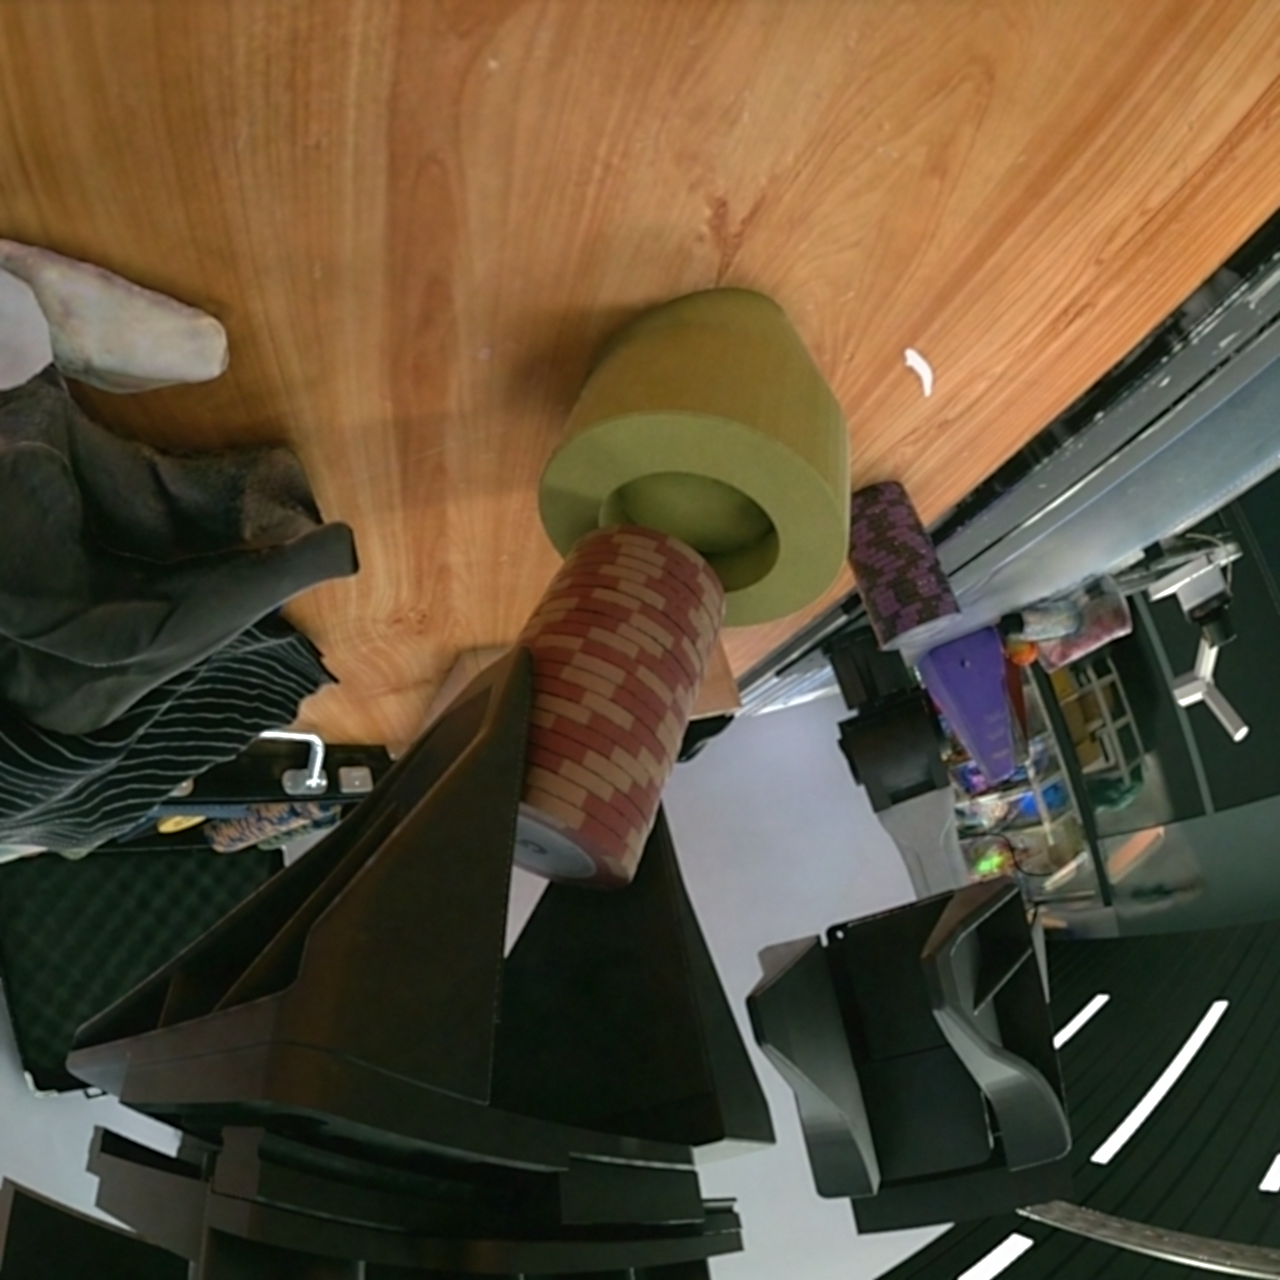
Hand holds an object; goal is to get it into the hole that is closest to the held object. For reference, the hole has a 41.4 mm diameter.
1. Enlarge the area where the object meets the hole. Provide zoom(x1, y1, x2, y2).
zoom(290, 310, 1000, 1020)
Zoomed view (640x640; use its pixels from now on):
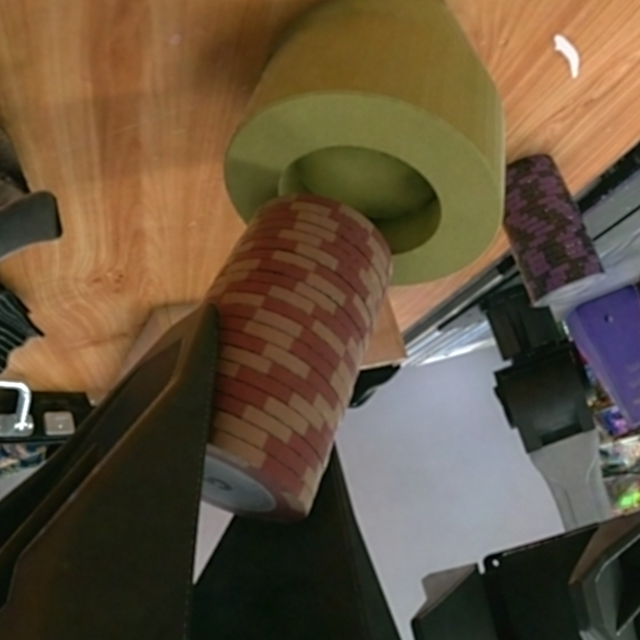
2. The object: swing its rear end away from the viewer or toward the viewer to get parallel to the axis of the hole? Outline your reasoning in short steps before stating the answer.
If it were straight, the object would be seen about 55° from end-on
It's seen about 48° from end-on
Its rear end leans 55 - 48 = 7° toward the viewer, so its leading end points away from the viewer
Answer: away
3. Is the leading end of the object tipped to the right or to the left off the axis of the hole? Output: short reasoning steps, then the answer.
Leading end at [319, 252]
50 mm back along its center line: [244, 414]
If it were straight, that would be at [267, 433]
The difference has a component of 26.5 px to the left
At about 4.63 px/mm, that's 26.5 / 4.63 = 5.7 mm
Its rear end leans asin(5.7 / 50) = 7° that way, so its leading end points to the right
Answer: right
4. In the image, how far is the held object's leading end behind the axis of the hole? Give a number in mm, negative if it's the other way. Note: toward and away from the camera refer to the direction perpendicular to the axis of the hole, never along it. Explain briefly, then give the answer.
Leading end at [319, 252], hole at [358, 206]
Gap along the axis ≈ 7.0 mm
Pushed straight in, it lands at [324, 232]
Its miss has a component of 33.3 px away from the viewer
Scale that way ≈ 2.4 px/mm
Offset = 33.3 / 2.4 = 13.9 mm
Answer: 13.9
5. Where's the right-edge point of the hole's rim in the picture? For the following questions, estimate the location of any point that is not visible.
[438, 229]
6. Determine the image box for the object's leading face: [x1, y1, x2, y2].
[249, 192, 392, 303]
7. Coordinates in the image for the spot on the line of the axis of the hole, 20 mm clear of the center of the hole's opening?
[342, 271]
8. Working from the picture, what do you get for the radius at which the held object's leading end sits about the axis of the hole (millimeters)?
15.4
